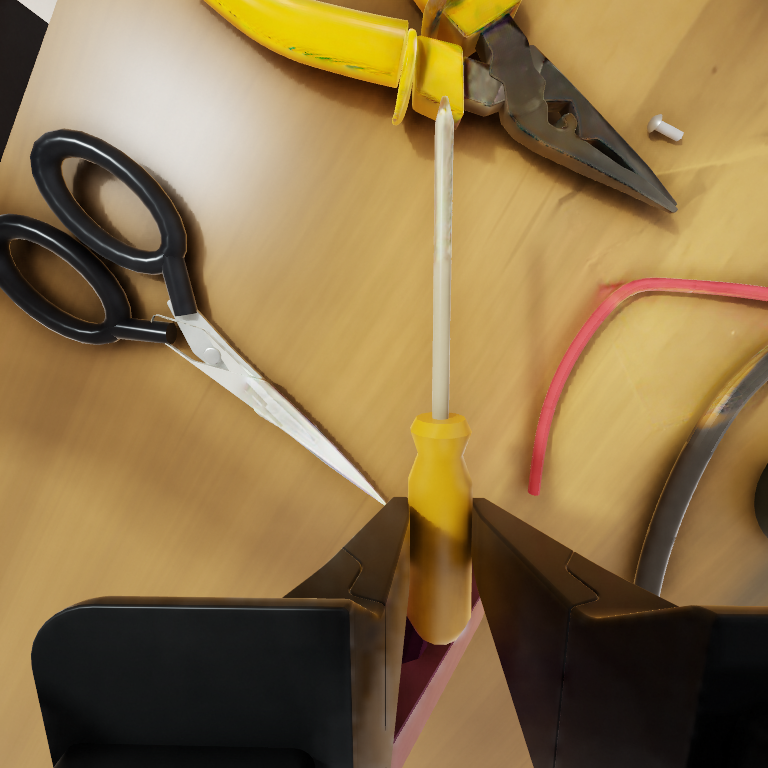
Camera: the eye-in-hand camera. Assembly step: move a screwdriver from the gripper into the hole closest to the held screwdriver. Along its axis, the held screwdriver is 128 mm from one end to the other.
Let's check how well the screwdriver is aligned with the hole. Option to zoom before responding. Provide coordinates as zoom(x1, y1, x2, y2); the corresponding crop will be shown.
zoom(200, 330, 620, 750)
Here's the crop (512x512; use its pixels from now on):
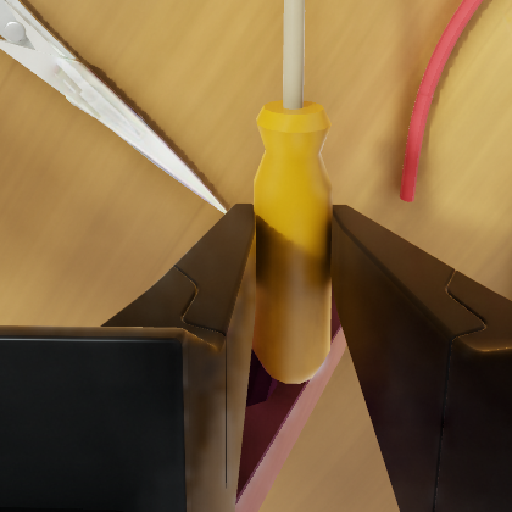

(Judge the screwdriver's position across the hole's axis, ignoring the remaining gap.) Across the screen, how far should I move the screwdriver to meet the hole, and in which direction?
11.1 mm to the left

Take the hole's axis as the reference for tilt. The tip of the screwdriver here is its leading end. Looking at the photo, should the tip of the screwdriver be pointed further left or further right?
It should be pointed further left.

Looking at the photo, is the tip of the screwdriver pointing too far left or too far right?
It's pointing too far right.

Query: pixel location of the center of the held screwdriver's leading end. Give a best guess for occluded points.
[289, 366]

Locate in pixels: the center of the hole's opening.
[235, 367]

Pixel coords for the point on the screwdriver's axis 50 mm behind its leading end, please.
[292, 145]

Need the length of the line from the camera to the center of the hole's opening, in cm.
13.0 cm

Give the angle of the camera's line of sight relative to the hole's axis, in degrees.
46.9 degrees

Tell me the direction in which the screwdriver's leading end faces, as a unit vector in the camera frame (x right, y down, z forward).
[0.01, 0.99, 0.17]

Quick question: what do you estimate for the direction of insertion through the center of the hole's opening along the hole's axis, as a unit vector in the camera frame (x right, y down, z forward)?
[-0.21, 0.95, 0.23]

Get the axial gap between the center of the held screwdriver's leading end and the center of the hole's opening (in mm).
4.8 mm

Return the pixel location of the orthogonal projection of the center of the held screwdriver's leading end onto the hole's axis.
[240, 349]

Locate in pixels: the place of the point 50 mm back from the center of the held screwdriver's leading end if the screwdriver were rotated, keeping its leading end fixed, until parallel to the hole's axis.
[351, 157]

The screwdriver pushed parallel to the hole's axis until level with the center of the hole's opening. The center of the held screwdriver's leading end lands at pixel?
[284, 383]

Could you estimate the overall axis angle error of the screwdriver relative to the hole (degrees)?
13.3 degrees
